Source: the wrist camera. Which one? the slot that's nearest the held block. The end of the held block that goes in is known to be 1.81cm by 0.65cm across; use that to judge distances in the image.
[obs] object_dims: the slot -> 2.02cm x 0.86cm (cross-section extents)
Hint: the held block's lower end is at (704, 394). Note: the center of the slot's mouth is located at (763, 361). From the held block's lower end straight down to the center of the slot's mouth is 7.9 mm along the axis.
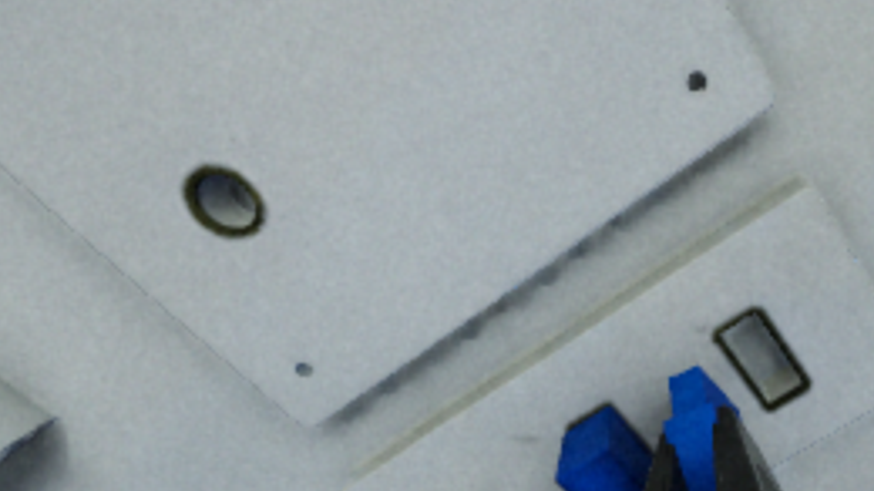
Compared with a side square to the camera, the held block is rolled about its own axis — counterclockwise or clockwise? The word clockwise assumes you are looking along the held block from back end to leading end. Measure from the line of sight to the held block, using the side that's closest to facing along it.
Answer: Counterclockwise
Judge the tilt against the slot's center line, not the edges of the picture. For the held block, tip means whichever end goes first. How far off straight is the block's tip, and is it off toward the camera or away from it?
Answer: 23.4°, toward the camera
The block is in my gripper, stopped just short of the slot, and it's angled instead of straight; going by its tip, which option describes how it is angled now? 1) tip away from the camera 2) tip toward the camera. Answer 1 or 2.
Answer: 2
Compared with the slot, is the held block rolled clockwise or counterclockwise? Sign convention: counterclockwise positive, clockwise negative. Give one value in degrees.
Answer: -2.7
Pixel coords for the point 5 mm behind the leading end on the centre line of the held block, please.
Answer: (709, 415)
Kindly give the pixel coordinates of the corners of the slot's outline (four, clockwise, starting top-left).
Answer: (718, 335), (755, 311), (805, 385), (770, 406)
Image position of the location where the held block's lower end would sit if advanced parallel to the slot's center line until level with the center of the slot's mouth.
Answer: (701, 375)
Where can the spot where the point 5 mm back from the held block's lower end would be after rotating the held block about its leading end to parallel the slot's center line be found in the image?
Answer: (707, 407)
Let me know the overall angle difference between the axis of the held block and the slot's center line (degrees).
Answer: 23.5°
